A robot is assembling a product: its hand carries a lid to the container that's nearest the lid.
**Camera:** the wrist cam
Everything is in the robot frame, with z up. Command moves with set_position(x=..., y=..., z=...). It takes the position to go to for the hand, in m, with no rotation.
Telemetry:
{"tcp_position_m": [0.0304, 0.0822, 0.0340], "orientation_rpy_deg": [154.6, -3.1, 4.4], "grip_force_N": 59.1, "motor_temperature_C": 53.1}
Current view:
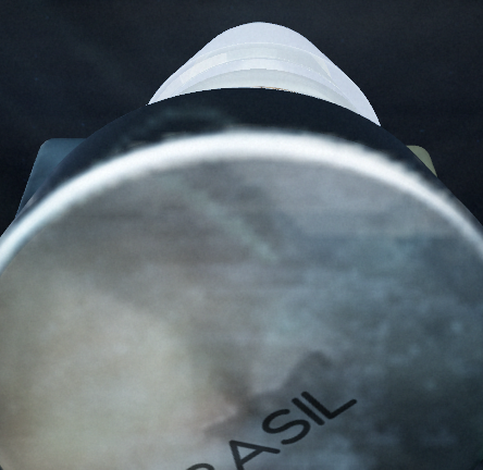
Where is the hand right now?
[0.0304, 0.0822, 0.0340]
